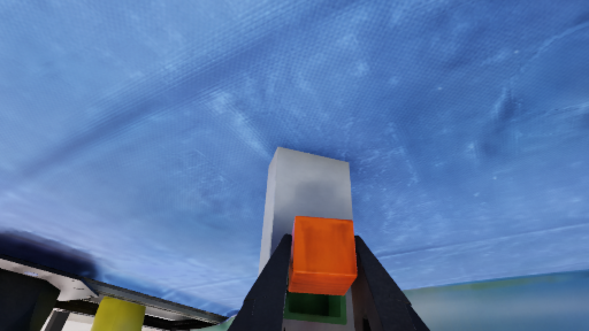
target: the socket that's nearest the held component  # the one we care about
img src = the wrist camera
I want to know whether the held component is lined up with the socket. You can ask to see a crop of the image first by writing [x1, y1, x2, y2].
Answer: [250, 171, 410, 331]
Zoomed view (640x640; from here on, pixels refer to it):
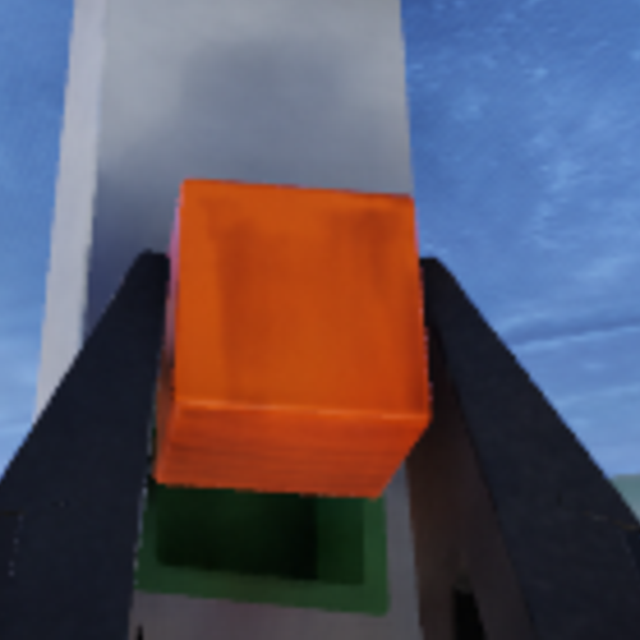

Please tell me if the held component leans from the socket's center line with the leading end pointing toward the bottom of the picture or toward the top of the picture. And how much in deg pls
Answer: 4° down

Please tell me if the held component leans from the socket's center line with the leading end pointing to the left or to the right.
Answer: right

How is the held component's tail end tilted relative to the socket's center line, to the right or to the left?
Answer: left

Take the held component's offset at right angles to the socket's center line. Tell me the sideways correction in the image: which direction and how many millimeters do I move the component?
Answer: Right, 4.3 mm

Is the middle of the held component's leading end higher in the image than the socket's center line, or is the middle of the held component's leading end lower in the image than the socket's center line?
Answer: higher

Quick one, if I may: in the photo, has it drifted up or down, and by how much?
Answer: Up, 5.3 mm
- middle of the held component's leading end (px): [267, 382]
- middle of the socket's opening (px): [262, 461]
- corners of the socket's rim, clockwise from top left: [164, 342], [357, 371], [365, 587], [154, 564]
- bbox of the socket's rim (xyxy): [154, 342, 365, 587]
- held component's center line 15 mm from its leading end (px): [286, 330]
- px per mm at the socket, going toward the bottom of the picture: 8.4
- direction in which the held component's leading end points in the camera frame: [-0.09, 0.61, 0.78]
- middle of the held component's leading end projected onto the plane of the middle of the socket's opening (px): [228, 415]
